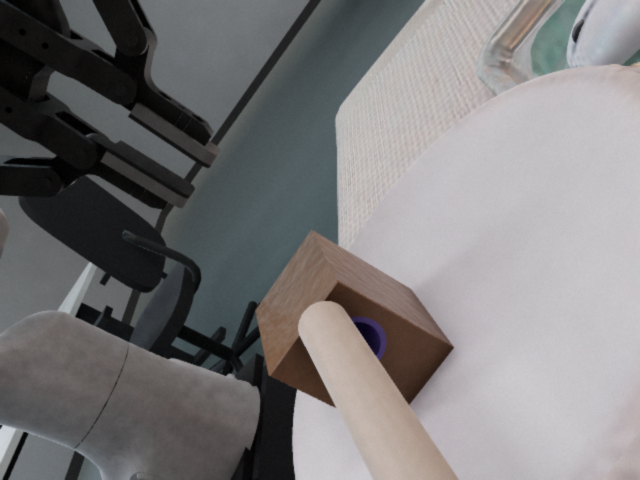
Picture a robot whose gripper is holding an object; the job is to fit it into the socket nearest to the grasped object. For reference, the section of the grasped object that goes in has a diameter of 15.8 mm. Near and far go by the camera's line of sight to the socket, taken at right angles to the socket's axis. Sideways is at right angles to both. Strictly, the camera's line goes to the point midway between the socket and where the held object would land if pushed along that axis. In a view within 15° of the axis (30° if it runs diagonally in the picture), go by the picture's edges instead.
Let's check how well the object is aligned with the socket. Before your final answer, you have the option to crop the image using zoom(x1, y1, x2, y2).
zoom(210, 250, 420, 460)
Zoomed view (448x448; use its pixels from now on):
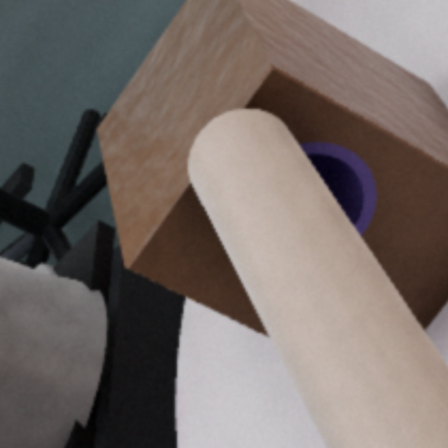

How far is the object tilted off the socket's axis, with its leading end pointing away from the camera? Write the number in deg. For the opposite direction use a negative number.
-4

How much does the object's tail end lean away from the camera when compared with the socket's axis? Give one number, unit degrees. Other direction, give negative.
4

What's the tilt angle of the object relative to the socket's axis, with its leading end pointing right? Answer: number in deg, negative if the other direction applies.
-5

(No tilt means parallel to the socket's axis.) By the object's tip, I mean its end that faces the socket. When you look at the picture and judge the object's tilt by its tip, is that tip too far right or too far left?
The tip is too far left.

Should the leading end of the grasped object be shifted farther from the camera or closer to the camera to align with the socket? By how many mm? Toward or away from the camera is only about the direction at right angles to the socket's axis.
farther, 15 mm
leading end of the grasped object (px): (237, 151)
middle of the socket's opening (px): (309, 204)
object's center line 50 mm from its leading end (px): (365, 369)
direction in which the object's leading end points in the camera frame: [-0.29, -0.38, 0.88]
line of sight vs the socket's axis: 33 degrees
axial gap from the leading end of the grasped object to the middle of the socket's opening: 3 mm
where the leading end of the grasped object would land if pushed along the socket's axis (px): (233, 141)
